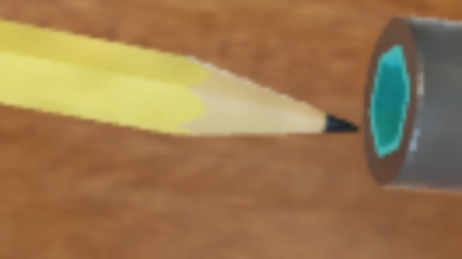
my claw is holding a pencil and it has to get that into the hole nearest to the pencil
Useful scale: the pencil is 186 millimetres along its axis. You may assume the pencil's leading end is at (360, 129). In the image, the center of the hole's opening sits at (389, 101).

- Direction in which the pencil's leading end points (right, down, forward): [0.91, 0.18, 0.37]
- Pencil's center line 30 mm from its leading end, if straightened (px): (62, 102)

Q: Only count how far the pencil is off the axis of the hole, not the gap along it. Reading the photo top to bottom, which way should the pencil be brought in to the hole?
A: Toward the top

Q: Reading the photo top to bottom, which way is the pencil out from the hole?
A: Toward the bottom
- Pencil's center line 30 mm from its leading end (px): (75, 75)

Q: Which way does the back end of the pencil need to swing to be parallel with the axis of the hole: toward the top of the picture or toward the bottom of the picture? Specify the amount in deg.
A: Down, 5.1°

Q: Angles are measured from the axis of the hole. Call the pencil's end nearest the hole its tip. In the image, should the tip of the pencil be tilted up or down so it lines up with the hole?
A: up
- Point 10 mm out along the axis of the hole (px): (293, 92)
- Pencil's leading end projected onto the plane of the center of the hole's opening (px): (387, 132)

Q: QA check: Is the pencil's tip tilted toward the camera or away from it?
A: The tip is tilted 8.5° away from the camera.
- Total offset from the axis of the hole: 3.1 mm
